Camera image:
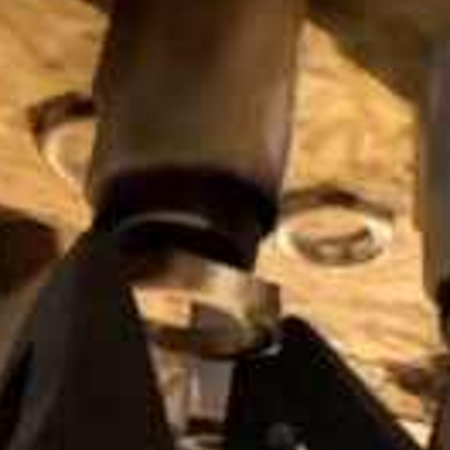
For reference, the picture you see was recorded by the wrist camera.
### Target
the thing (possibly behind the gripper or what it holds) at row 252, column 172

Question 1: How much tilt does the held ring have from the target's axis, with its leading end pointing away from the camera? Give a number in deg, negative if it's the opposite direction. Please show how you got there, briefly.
If it were straight, the held ring would be seen about 66° from end-on
It's seen about 67° from end-on
Its tail end leans 67 - 66 = 1° further from the camera, so its leading end points nearer to the camera
Final answer: -1
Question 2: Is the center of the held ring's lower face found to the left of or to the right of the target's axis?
right
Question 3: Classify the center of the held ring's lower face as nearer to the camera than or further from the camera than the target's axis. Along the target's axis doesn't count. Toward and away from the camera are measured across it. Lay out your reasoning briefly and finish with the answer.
Leading end at (185, 300), target at (172, 252)
Gap along the axis ≈ 2.8 mm
Pushed straight on, it lands at (188, 281)
Its miss has a component of 25.9 px further from the camera
Scale that way ≈ 3.48 px/mm
Offset = 25.9 / 3.48 = 7.4 mm
Final answer: further
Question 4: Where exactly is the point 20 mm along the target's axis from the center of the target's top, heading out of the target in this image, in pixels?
(143, 408)
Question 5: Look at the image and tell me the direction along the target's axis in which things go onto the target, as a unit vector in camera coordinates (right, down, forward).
[0.14, -0.89, 0.43]
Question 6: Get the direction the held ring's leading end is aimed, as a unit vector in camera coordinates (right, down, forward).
[0.15, -0.89, 0.42]
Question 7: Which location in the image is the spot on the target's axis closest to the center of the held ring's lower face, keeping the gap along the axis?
(169, 272)
